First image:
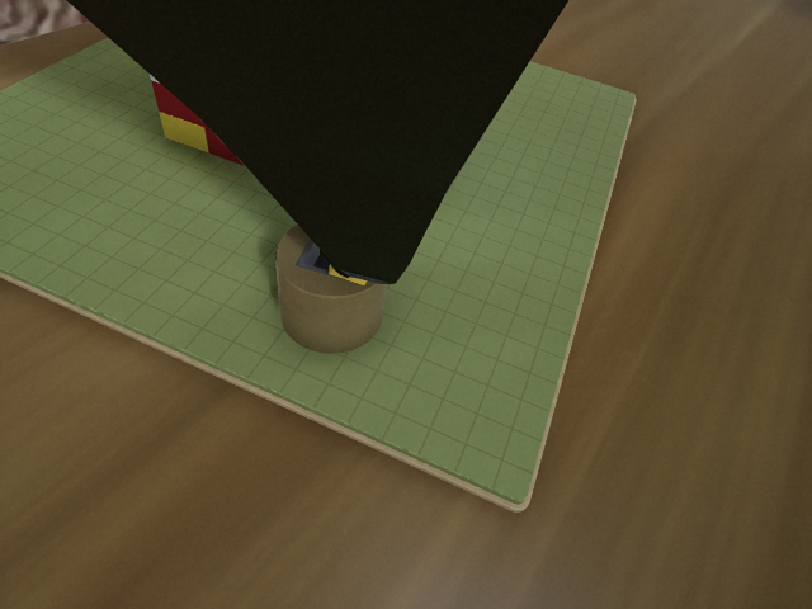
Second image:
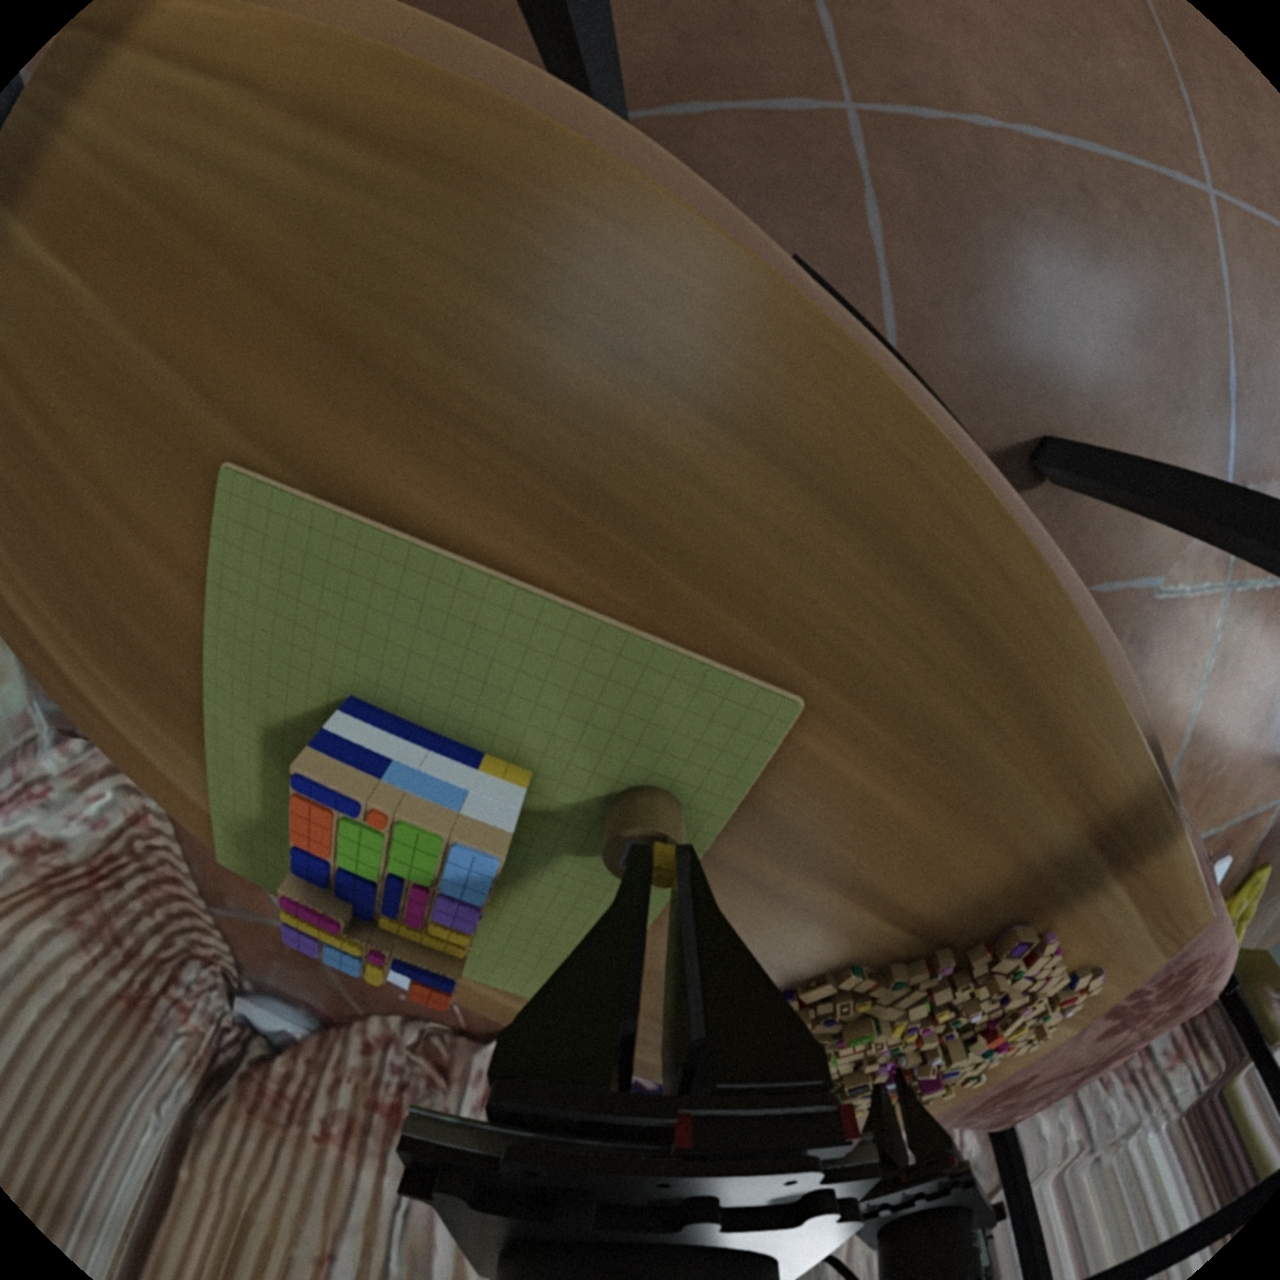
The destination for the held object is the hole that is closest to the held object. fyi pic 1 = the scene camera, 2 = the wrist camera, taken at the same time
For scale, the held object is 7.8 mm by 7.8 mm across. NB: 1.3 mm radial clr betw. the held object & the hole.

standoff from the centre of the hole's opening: 2.2 mm
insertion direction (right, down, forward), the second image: [0.04, -0.41, 0.91]
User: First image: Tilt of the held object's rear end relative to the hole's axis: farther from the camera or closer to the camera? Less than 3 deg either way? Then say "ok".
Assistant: ok
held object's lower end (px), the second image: [663, 853]
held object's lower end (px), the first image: [353, 267]
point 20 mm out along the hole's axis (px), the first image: [336, 178]
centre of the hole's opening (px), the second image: [643, 858]
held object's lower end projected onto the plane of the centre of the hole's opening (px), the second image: [663, 848]
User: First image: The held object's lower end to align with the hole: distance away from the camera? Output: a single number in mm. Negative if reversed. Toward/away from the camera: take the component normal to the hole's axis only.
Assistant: 5.9
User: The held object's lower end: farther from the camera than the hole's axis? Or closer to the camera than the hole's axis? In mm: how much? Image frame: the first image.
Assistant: closer, 5.9 mm
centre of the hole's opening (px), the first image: [333, 253]
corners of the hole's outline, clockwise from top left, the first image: [319, 232], [363, 244], [348, 276], [302, 263]
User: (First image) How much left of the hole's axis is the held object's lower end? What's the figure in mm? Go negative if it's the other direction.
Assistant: -4.4
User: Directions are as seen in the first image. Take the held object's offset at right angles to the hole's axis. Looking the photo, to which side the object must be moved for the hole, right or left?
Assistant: Left
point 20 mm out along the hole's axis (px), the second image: [640, 909]
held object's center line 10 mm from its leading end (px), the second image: [662, 878]
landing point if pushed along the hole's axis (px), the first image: [353, 274]
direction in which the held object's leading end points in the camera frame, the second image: [0.05, -0.41, 0.91]
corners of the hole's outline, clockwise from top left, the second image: [631, 843], [665, 850], [655, 872], [622, 865]
